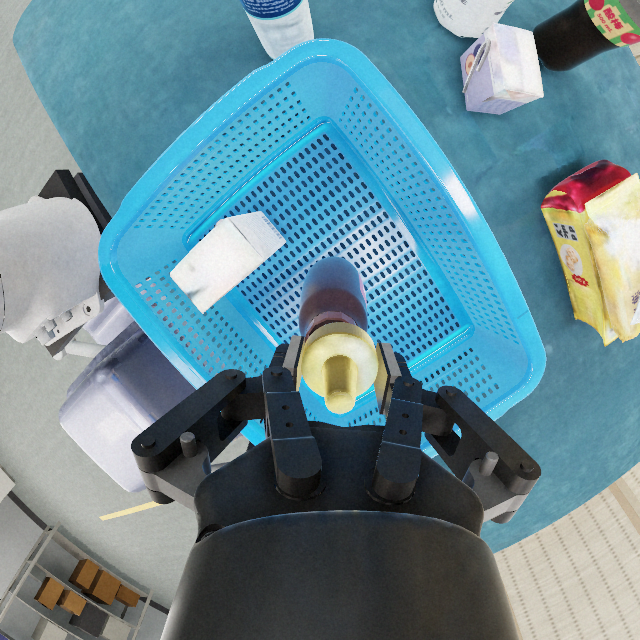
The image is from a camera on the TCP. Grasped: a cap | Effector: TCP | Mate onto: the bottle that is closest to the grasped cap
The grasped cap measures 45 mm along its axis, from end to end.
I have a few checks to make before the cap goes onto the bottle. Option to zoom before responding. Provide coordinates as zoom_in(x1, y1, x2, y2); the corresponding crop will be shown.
zoom_in(260, 300, 400, 440)
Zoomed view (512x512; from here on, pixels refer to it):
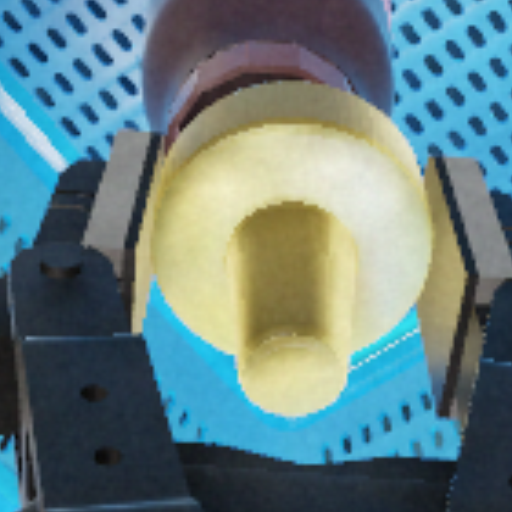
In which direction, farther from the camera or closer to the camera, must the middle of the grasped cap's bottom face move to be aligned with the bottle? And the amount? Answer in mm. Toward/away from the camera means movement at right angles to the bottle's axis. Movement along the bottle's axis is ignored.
Farther, 1.6 mm
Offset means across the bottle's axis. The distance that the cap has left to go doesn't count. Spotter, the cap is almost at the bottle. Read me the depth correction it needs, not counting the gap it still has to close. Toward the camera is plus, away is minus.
-1.6 mm
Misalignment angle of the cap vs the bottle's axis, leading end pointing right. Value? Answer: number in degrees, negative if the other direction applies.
-0.1
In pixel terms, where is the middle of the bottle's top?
[265, 159]
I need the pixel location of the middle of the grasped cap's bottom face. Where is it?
[290, 203]
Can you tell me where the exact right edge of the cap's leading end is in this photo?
[423, 204]
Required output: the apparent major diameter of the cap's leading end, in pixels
265 px
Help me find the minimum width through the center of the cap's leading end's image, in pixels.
234 px
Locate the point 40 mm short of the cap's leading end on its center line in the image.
[292, 355]
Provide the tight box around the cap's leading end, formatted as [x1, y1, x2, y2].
[158, 80, 423, 315]
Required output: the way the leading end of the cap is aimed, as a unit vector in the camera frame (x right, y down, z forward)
[0.05, -0.36, 0.93]
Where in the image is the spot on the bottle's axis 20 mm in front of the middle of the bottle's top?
[263, 216]
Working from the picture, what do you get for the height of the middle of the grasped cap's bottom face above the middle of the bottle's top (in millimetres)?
19.0 mm
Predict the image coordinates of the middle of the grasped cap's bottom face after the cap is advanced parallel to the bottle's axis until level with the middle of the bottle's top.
[290, 150]
